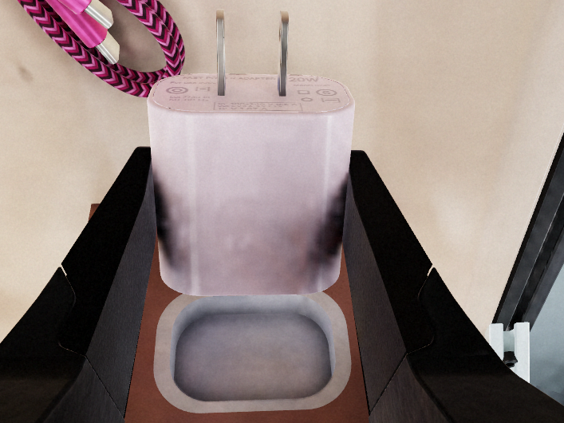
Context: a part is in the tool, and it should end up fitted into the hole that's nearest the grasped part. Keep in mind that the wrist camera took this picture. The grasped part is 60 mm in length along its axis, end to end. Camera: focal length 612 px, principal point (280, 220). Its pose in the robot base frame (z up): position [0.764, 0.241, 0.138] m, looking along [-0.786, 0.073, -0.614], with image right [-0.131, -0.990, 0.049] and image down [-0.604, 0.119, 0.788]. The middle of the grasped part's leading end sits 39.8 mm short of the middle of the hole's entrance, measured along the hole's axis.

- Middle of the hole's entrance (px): (252, 344)
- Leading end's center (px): (250, 263)
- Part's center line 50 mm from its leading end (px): (252, 58)
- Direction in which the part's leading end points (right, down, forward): [-0.03, 0.88, 0.48]
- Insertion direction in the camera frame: [-0.03, 0.62, 0.79]
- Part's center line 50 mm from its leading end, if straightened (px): (248, 108)
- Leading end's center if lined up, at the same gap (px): (251, 270)
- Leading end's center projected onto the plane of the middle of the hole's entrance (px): (251, 338)

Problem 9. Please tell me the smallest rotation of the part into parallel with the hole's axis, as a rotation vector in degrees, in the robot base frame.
[-4, -23, 1]

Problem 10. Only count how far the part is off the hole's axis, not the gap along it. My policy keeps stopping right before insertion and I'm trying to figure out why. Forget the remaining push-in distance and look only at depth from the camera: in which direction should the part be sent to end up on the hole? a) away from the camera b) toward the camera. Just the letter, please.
b

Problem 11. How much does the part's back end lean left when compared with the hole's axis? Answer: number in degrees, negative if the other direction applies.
-1

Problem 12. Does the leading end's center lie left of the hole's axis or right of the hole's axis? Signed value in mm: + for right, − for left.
0

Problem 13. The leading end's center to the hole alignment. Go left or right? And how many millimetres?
0 mm

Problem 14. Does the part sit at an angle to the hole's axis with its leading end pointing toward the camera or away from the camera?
Toward

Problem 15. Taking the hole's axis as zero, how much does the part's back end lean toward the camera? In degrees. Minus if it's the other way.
-23

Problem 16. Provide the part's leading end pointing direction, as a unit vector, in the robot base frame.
[-0.90, 0.17, 0.39]

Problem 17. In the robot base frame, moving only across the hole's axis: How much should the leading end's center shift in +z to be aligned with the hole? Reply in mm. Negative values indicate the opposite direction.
2
